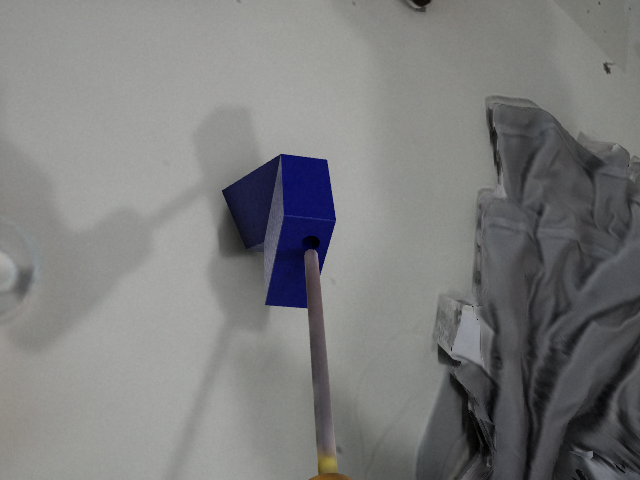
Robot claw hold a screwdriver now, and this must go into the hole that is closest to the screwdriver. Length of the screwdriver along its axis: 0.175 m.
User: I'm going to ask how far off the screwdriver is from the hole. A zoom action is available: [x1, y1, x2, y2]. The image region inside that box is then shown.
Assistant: [250, 210, 380, 340]
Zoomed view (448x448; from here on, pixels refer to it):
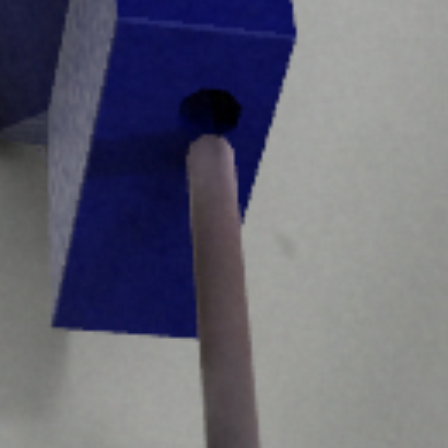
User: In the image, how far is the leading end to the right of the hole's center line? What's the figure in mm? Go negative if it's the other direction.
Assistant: 0
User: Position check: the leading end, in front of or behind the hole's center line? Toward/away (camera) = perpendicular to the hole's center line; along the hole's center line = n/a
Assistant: Behind
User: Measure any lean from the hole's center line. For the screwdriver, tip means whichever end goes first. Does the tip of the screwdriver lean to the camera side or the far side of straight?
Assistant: It leans to the far side, by 6°.
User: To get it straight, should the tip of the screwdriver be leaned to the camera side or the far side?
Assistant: Lean it 6° to the camera side.
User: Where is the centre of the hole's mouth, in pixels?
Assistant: (209, 113)
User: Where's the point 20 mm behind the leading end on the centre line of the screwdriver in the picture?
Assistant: (219, 287)
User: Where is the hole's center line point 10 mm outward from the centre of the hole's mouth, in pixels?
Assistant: (215, 184)
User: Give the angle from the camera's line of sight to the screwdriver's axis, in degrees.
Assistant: 38 degrees
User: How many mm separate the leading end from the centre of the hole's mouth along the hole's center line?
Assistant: 2 mm
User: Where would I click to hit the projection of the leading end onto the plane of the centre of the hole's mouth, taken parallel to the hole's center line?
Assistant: (208, 137)
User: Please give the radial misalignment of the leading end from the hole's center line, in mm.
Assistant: 3 mm
